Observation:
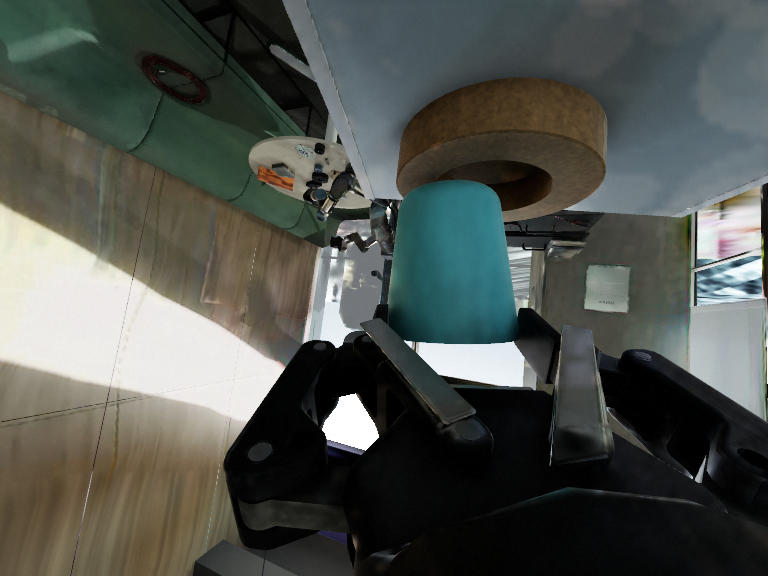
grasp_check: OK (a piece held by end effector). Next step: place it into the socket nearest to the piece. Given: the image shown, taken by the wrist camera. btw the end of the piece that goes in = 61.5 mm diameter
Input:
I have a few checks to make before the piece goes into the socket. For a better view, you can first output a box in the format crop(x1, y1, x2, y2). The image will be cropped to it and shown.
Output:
crop(360, 90, 700, 430)
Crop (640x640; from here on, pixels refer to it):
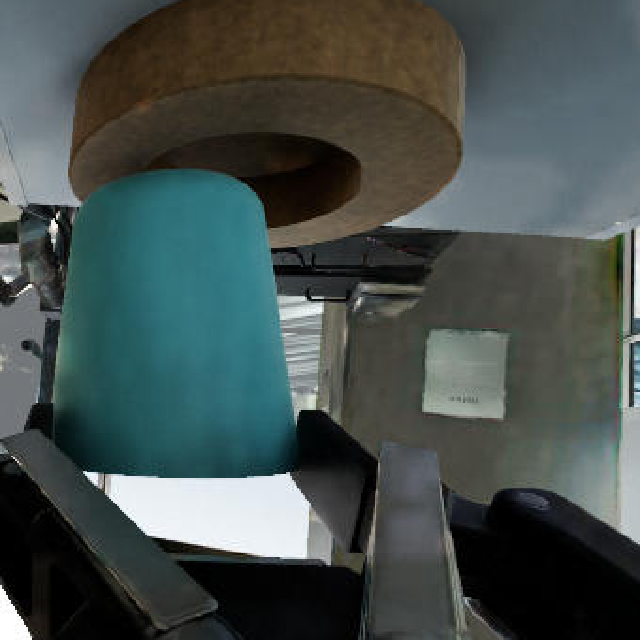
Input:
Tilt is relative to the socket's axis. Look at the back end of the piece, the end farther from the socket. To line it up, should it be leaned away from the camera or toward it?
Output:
Toward it
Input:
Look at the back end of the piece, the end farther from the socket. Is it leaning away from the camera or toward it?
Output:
Away
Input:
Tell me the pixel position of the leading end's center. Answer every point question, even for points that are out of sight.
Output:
[165, 195]
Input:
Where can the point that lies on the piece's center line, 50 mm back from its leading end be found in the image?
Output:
[166, 351]
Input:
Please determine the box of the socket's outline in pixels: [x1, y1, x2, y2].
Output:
[136, 132, 364, 230]
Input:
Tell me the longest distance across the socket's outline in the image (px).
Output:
229 px
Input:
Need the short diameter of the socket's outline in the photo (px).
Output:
97 px
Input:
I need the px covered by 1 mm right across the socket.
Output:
3.3
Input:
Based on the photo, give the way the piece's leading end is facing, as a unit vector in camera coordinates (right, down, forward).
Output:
[0.00, -1.00, 0.05]
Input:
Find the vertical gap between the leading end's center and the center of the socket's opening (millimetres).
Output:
4.0 mm
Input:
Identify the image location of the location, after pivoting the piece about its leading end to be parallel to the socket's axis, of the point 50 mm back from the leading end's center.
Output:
[150, 349]
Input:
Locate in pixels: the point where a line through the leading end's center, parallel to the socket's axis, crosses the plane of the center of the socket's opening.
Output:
[166, 183]
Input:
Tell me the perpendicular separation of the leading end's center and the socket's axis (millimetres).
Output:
24.1 mm
